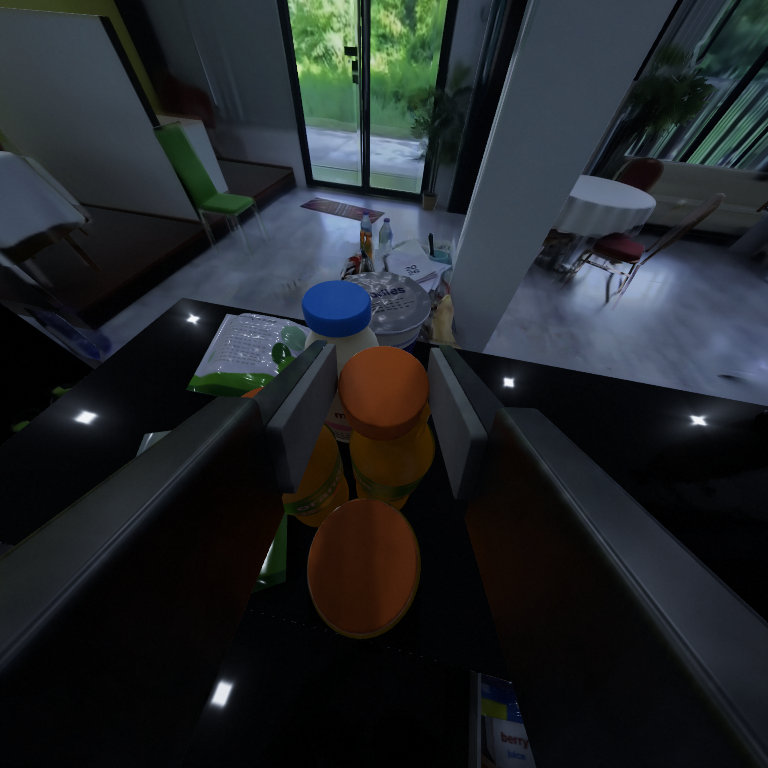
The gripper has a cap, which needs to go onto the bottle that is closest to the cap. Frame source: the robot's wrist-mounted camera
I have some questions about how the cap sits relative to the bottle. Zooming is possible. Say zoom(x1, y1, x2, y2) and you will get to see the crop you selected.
zoom(300, 310, 470, 480)
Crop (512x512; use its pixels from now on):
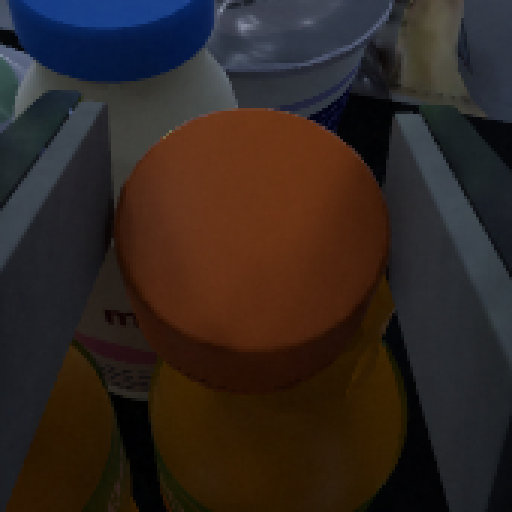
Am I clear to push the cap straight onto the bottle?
No. Tilt the cap's rear end 10° farther from the camera, pivoting on its bottom. Shift the cap 7.4 mm right and 2.9 mm farther from the camera. Then push it straight on.
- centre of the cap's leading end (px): (249, 276)
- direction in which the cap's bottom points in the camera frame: [-0.03, 0.44, 0.90]
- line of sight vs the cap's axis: 22°
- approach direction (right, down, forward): [-0.06, 0.59, 0.81]
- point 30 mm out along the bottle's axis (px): (330, 145)
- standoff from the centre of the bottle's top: 5.1 mm
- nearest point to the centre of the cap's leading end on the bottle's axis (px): (305, 267)
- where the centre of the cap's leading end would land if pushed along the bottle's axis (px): (247, 295)
